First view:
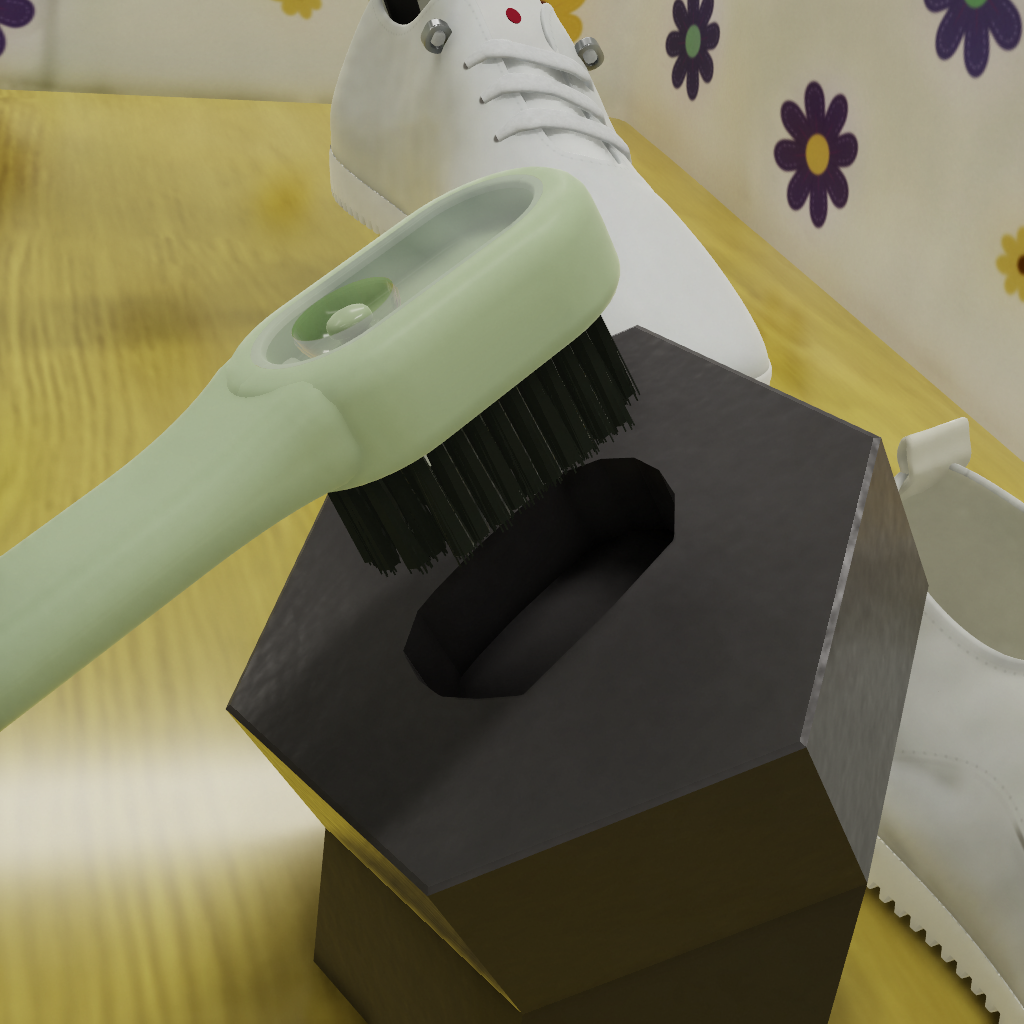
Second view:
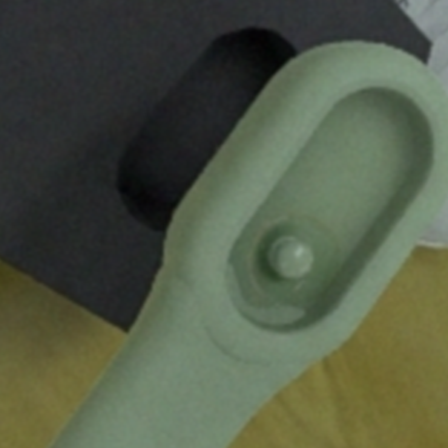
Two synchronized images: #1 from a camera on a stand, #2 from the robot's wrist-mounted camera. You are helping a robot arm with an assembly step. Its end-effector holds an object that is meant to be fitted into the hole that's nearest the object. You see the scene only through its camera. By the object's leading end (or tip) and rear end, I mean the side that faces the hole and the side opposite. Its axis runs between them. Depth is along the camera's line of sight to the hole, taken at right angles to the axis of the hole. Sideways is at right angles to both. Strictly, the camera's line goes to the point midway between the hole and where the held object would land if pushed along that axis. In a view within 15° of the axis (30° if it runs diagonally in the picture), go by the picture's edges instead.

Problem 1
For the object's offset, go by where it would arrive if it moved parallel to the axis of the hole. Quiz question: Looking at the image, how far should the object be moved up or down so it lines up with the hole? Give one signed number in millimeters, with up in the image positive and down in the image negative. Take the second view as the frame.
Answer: +2.3 mm
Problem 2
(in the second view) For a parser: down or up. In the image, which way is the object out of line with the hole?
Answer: down
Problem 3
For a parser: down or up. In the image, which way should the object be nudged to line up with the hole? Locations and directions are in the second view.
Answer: up
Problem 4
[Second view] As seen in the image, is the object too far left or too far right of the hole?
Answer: Too far right
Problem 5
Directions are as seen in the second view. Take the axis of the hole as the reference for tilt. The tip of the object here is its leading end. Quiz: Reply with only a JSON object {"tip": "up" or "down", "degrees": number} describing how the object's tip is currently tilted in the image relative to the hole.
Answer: {"tip": "down", "degrees": 13}
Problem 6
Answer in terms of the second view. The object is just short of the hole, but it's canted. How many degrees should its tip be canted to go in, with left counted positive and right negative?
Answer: +4°
